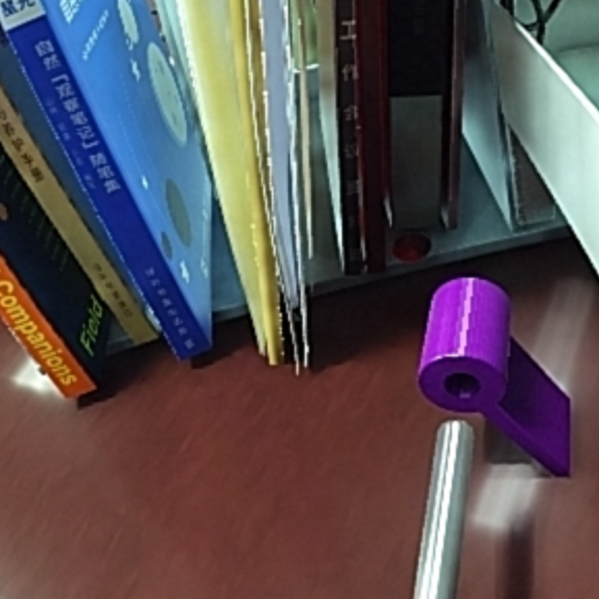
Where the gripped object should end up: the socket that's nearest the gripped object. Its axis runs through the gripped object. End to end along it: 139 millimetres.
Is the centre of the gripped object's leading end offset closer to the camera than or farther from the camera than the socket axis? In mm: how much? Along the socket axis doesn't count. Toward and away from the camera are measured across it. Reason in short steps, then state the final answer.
Leading end at [456, 427], socket at [462, 385]
Gap along the axis ≈ 18.6 mm
Pushed straight in, it lands at [463, 376]
Its miss has a component of 9.0 px closer to the camera
Scale that way ≈ 2.24 px/mm
Offset = 9.0 / 2.24 = 4.0 mm
Final answer: closer, 4.0 mm
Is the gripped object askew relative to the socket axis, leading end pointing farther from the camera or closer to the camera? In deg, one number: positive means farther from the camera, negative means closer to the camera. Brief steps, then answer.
Leading end at [456, 427]
50 mm back along its center line: [436, 590]
If it were straight, that would be at [434, 592]
The difference has a component of 2.9 px closer to the camera
At about 1.73 px/mm, that's 2.9 / 1.73 = 1.7 mm
Its rear end leans asin(1.7 / 50) = 2° that way, so its leading end points farther from the camera
Final answer: 2
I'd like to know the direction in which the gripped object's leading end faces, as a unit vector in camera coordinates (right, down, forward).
[0.12, -0.78, 0.62]
